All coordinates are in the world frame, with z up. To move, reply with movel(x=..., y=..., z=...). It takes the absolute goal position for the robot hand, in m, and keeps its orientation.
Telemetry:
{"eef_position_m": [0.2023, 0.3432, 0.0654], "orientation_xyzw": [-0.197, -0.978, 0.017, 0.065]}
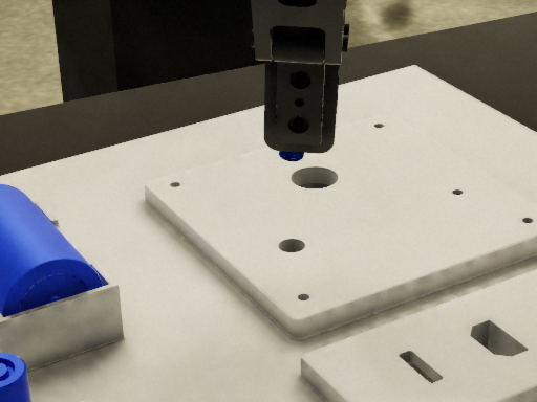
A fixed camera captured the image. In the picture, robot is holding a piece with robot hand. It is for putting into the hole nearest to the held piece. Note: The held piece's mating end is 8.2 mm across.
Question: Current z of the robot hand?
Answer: 0.0654 m

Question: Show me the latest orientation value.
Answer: [-0.197, -0.978, 0.017, 0.065]

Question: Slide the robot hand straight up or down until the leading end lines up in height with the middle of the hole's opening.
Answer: movel(x=0.2023, y=0.3432, z=0.0317)
